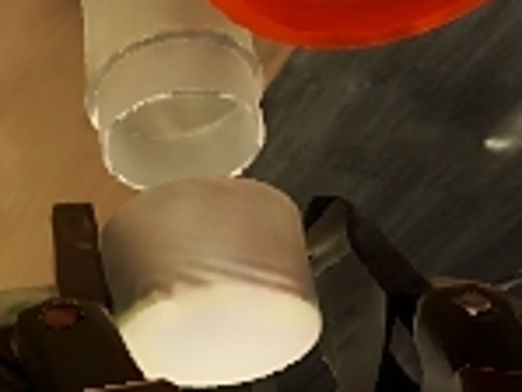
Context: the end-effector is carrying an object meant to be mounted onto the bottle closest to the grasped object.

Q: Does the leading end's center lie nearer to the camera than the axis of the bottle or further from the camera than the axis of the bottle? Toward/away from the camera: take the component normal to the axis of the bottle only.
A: Nearer
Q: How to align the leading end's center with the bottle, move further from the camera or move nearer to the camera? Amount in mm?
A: Further, 3 mm
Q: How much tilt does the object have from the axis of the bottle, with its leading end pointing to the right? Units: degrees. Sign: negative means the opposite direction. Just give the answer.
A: 0
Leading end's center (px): (199, 236)
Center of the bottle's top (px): (182, 145)
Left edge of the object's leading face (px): (99, 250)
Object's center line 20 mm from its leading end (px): (216, 344)
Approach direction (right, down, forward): [-0.02, -0.80, 0.60]
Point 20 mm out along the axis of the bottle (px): (196, 236)
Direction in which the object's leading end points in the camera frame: [-0.02, -0.80, 0.60]
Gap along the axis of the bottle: 22 mm
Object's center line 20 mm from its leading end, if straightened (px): (216, 344)
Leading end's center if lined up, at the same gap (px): (198, 247)
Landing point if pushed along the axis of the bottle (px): (183, 134)
